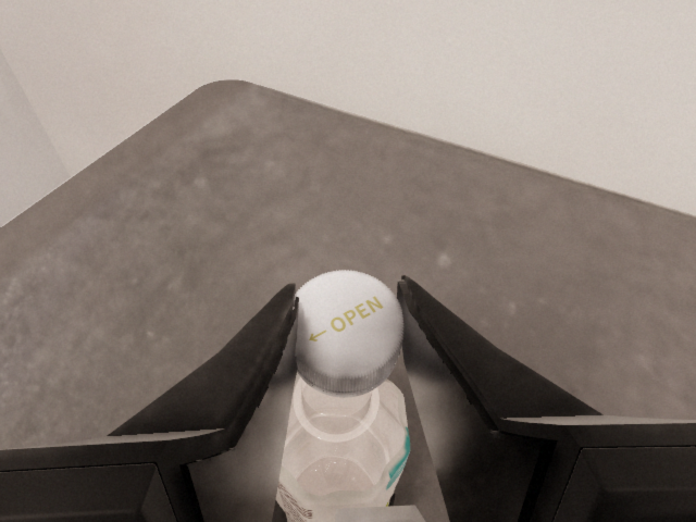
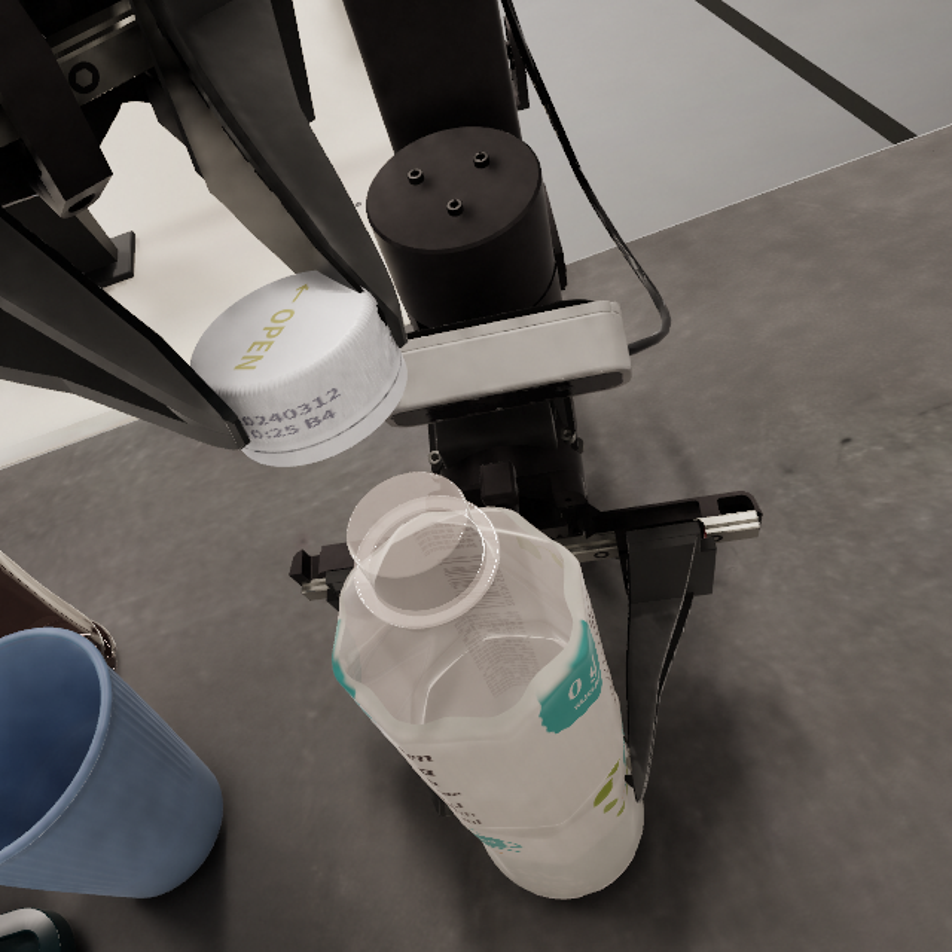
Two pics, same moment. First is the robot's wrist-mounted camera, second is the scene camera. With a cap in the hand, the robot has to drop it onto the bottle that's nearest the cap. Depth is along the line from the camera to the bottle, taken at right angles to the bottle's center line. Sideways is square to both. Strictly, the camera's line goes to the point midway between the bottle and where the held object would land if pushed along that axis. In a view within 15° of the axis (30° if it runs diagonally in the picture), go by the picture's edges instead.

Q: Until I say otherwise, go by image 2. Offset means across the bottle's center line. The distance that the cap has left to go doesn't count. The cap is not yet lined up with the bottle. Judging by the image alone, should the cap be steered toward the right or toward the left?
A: Toward the right

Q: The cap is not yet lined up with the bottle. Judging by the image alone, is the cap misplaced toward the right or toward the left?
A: Toward the left

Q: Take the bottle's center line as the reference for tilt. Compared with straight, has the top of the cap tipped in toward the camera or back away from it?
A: It has tipped 6 degrees back away from the camera.

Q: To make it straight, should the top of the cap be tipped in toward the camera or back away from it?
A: It should be tipped 6 degrees in toward the camera.

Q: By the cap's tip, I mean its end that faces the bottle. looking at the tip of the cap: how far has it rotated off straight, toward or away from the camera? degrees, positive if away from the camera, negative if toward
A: -6°

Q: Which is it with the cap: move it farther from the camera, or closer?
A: Move it closer to the camera, 3.6 mm.

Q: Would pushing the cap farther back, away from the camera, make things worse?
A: Yes

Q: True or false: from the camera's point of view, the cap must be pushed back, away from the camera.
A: False
